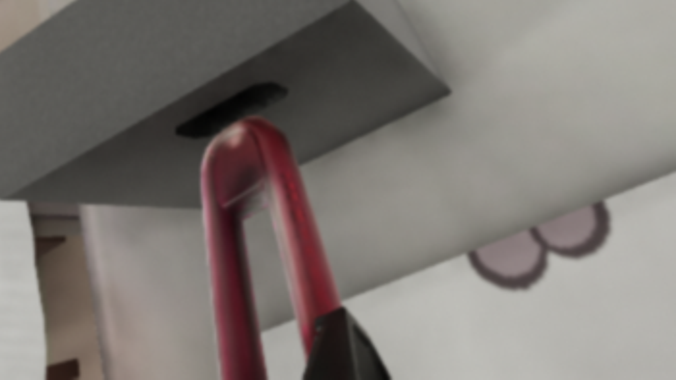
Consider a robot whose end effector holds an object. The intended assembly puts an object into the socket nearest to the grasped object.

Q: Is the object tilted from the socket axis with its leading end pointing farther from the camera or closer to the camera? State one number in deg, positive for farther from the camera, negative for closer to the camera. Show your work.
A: If it were straight, the object would be seen about 72° from end-on
It's seen about 53° from end-on
Its back end leans 72 - 53 = 19° closer to the camera, so its leading end points farther from the camera
Answer: +19

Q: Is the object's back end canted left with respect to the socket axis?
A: Yes

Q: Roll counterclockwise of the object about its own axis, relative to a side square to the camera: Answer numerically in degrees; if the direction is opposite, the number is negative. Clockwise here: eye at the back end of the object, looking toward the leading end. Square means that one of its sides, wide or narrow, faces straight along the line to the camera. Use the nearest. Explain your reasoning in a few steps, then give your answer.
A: Across its leading end, its midline runs from x=218, y=141 to x=261, y=114
Square to the camera, that would run from x=211, y=133 to x=266, y=123
So it's rolled about 32° counterclockwise
Answer: +32
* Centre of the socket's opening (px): x=231, y=112
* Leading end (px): x=239, y=128
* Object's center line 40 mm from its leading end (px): x=283, y=363
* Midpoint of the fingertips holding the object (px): x=277, y=354
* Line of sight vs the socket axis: 70°
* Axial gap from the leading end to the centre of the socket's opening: 3.8 mm
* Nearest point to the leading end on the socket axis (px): x=237, y=129
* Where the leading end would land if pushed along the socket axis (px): x=233, y=111
